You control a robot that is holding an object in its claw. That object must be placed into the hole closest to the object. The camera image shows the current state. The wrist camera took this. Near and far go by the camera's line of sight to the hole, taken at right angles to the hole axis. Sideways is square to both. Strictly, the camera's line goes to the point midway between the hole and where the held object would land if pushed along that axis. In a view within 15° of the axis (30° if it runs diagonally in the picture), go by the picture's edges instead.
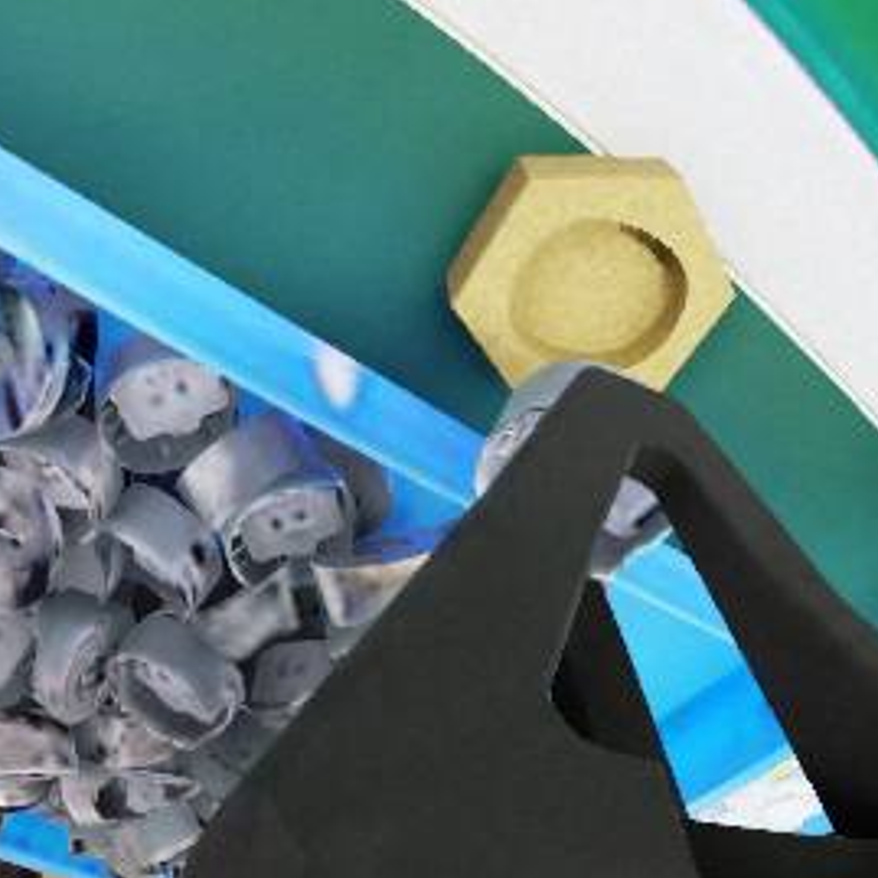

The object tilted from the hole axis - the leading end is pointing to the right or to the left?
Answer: Right

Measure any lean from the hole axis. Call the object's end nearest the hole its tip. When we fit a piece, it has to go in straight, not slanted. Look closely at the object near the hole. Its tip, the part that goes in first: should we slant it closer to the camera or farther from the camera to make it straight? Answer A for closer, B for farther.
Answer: A

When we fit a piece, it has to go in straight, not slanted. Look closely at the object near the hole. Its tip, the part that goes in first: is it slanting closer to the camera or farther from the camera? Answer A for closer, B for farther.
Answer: B
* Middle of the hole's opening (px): [599, 300]
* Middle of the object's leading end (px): [596, 447]
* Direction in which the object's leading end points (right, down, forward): [0.24, -0.54, 0.81]
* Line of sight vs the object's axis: 33°
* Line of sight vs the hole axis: 31°
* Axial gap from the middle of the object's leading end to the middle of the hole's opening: 38.3 mm
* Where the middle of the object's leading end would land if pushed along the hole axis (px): [550, 315]
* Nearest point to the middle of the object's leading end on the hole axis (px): [659, 427]
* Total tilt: 23°
